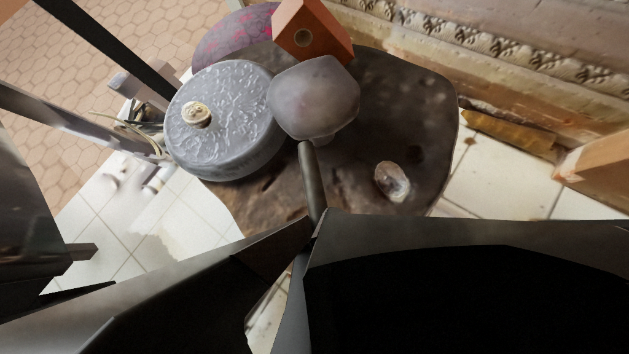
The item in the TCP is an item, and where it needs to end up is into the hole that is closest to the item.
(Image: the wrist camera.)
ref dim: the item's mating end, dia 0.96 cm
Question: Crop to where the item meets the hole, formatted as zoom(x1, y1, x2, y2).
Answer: zoom(150, 0, 420, 270)
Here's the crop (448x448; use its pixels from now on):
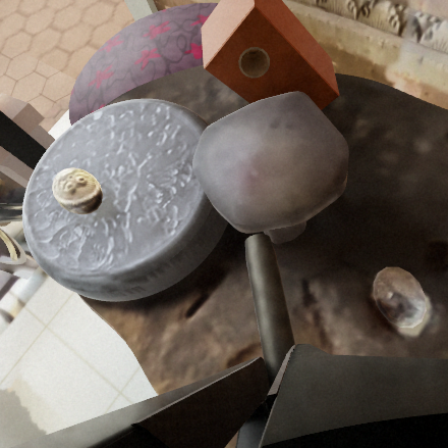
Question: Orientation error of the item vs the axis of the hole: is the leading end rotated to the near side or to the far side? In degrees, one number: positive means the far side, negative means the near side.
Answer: 3
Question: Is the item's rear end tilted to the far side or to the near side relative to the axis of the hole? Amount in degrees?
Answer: near side, 3°
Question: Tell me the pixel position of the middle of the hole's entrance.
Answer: (254, 63)
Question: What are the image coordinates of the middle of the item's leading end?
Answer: (257, 240)
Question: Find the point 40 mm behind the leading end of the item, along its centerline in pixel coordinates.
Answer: (281, 363)
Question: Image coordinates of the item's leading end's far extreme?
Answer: (258, 247)
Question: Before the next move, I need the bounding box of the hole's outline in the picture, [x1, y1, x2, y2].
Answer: [240, 49, 267, 75]
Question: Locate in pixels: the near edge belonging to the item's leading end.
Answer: (256, 233)
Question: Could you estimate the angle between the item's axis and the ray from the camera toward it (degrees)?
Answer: 60°
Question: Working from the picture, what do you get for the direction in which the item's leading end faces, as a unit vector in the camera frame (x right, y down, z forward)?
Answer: [-0.19, -0.92, 0.34]
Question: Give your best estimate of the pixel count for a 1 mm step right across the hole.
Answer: 2.5
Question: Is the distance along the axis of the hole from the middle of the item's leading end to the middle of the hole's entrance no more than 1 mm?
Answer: no
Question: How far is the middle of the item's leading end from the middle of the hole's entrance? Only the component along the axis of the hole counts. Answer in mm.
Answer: 76.7 mm
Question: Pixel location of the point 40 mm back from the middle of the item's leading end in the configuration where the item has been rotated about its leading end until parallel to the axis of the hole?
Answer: (271, 365)
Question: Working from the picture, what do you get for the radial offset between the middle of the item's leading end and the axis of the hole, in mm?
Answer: 6.2 mm
